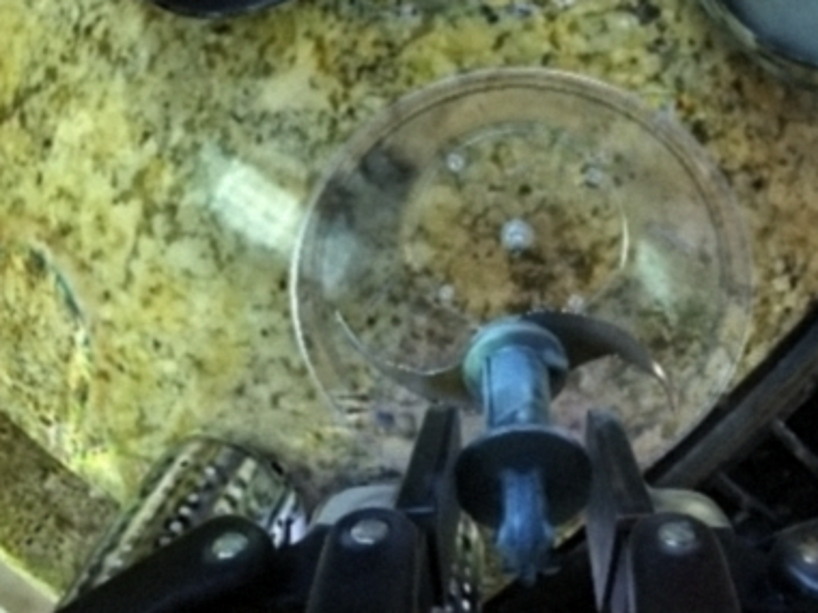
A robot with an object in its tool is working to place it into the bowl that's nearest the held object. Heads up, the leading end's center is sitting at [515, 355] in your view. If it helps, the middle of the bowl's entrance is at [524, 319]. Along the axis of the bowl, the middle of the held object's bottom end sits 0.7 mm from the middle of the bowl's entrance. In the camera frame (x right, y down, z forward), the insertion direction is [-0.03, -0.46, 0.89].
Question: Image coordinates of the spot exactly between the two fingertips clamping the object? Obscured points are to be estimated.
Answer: [523, 447]

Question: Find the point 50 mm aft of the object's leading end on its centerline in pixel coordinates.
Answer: [515, 469]

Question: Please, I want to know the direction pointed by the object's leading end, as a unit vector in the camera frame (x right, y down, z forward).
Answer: [0.00, -0.47, 0.88]

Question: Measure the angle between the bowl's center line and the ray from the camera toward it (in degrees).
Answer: 23°

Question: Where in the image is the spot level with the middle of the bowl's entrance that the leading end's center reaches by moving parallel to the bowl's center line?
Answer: [515, 354]

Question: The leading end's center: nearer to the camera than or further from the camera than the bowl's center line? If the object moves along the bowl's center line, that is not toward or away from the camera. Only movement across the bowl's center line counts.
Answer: further

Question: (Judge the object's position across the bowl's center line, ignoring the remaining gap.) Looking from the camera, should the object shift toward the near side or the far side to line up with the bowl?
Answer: Near side

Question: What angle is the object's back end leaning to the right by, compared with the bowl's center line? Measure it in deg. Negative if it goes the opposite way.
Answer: -1

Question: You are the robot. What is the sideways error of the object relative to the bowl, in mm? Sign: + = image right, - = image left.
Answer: -3 mm

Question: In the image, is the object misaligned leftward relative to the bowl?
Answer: Yes

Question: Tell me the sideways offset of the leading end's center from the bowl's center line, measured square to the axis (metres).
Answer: 0.011 m
